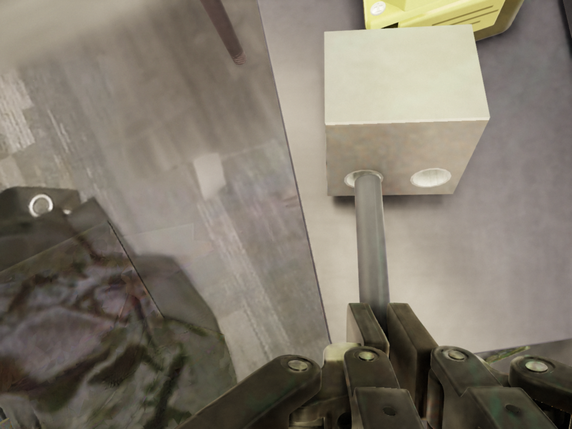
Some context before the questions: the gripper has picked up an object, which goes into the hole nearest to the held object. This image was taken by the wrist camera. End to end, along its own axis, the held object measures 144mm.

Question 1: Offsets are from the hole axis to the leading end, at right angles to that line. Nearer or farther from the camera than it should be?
nearer

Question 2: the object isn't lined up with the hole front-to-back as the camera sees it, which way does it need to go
back, away from the camera

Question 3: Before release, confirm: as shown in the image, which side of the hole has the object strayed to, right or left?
Right

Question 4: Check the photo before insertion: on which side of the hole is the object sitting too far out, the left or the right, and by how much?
The right, 1.7 mm
